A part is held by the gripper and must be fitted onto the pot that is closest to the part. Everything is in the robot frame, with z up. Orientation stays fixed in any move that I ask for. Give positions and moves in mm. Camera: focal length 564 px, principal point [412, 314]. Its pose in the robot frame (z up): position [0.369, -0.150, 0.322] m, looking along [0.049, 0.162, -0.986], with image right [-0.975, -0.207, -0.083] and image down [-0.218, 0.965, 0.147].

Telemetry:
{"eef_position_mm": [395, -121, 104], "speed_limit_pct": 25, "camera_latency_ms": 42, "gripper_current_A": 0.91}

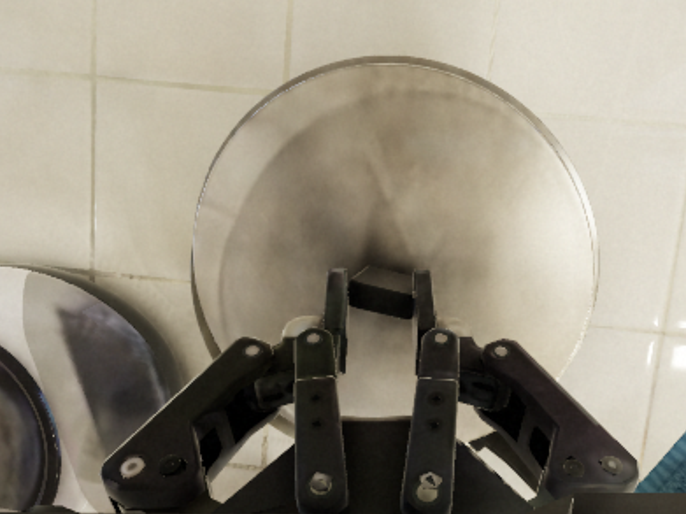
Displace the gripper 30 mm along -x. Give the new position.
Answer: [365, -121, 104]

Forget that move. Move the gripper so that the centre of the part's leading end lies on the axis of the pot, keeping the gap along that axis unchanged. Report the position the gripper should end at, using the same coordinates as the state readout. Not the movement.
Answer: [408, -113, 104]
